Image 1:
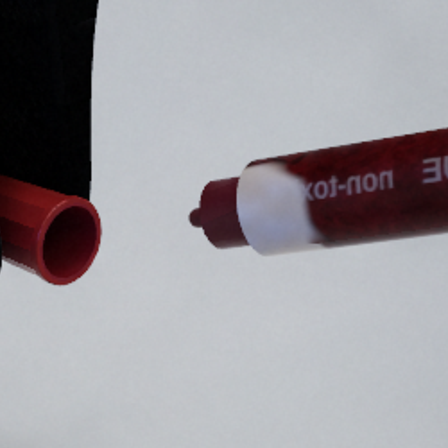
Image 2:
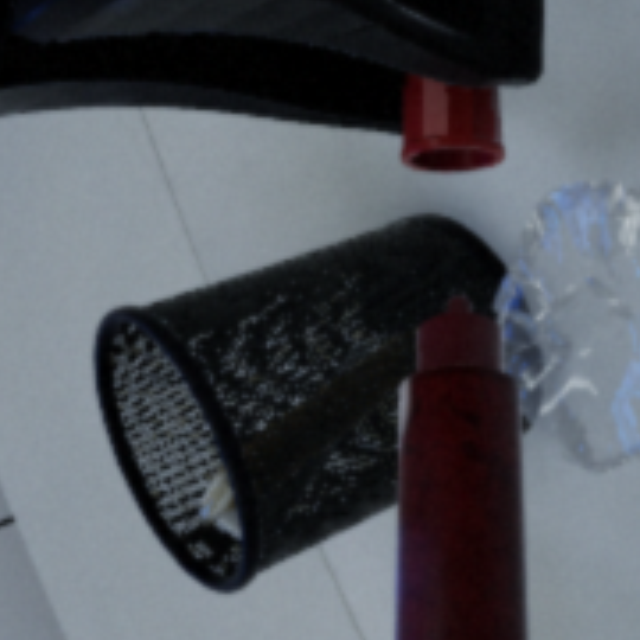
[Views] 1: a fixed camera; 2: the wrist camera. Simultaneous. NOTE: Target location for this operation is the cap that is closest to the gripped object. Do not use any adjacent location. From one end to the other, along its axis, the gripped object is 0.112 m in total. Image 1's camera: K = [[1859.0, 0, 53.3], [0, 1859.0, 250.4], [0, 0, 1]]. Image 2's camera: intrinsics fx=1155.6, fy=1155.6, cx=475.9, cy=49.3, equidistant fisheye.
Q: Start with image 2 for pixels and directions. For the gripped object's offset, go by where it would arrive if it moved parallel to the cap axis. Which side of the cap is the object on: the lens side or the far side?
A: the lens side

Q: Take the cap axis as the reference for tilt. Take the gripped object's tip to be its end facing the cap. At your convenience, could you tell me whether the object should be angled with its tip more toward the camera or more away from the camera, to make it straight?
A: Toward

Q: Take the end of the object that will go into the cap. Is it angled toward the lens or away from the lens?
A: Away from the lens
